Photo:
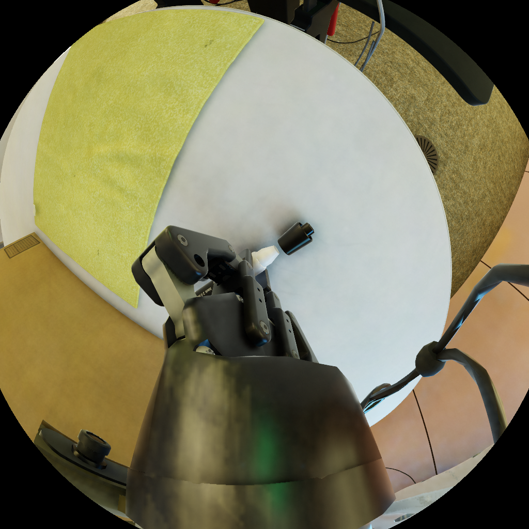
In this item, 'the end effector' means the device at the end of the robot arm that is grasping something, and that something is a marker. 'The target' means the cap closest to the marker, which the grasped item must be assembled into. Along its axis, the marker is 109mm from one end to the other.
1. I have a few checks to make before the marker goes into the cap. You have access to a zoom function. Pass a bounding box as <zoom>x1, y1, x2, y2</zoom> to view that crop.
<zoom>220, 200, 320, 300</zoom>
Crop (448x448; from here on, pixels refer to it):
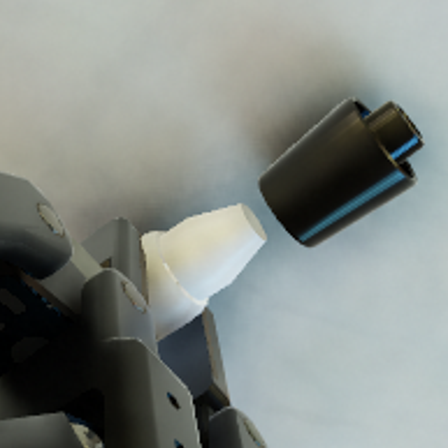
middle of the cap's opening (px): [286, 212]
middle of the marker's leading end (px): [253, 222]
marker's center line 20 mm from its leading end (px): [166, 278]
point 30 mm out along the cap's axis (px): [165, 302]
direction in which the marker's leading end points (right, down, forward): [0.81, -0.51, -0.30]
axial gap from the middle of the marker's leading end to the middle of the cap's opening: 0.0055 m
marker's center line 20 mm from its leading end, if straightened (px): [172, 282]
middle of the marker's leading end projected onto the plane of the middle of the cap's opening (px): [277, 204]
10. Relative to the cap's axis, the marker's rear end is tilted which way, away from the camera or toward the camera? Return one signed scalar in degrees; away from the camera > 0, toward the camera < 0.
-4.4
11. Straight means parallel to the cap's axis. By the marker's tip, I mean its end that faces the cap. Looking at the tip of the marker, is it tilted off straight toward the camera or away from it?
Away
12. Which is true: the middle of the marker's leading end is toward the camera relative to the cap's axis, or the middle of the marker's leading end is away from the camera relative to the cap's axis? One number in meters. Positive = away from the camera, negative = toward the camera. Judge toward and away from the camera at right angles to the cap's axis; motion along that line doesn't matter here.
-0.0019
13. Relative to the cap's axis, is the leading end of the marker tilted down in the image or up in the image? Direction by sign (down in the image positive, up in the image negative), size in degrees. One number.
+4.1
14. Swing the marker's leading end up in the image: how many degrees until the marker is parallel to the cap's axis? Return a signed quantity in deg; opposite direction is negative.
+4.1
